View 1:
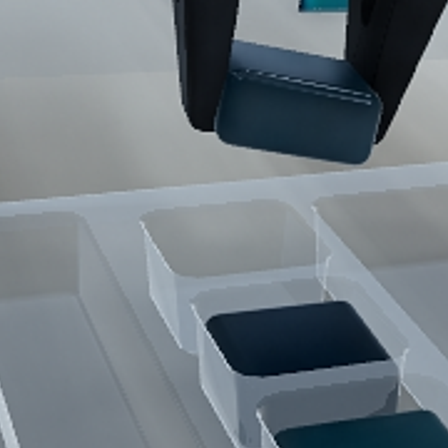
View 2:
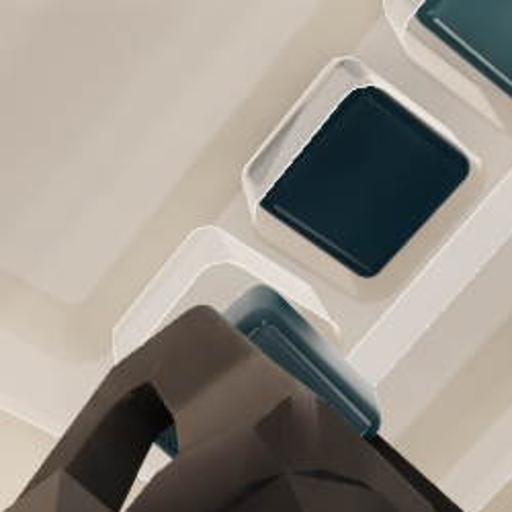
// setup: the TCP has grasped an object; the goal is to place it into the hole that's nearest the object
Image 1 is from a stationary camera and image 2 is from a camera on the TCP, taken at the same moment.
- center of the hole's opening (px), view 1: (234, 236)
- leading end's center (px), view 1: (280, 136)
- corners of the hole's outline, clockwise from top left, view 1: (136, 212), (283, 198), (337, 261), (177, 279)
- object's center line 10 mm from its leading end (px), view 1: (296, 63)
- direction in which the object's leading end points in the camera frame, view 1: [-0.23, 0.90, 0.36]
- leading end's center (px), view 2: (256, 386)
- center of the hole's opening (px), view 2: (230, 363)
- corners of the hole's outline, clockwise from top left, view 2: (218, 253), (353, 336), (241, 464), (104, 391)
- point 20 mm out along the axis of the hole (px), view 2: (262, 456)
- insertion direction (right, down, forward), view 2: [-0.24, -0.54, 0.81]
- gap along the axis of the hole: 16.2 mm
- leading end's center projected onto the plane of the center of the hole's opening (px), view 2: (230, 314)
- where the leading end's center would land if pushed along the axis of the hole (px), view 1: (277, 248)
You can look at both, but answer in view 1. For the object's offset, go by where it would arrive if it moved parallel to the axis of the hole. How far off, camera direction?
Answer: 4.0 mm too close to the camera.
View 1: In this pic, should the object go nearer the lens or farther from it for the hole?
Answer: Farther
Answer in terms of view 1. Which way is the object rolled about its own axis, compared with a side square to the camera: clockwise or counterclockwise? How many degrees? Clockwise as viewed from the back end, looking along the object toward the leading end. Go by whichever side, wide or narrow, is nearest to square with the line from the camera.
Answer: counterclockwise, 13°
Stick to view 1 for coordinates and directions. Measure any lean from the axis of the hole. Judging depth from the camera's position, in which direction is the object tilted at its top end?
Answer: Away from the camera's position
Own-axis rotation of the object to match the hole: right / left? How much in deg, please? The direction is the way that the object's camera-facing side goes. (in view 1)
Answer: right, 9°
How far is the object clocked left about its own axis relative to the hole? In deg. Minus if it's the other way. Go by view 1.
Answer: 9
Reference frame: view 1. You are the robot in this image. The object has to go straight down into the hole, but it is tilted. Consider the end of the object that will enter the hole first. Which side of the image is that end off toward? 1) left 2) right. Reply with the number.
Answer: 1
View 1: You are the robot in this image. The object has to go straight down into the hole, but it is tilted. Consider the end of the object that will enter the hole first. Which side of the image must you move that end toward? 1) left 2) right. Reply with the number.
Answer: 2
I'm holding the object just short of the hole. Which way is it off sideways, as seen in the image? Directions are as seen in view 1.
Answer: Right.
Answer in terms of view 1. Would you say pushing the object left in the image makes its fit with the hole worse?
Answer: No
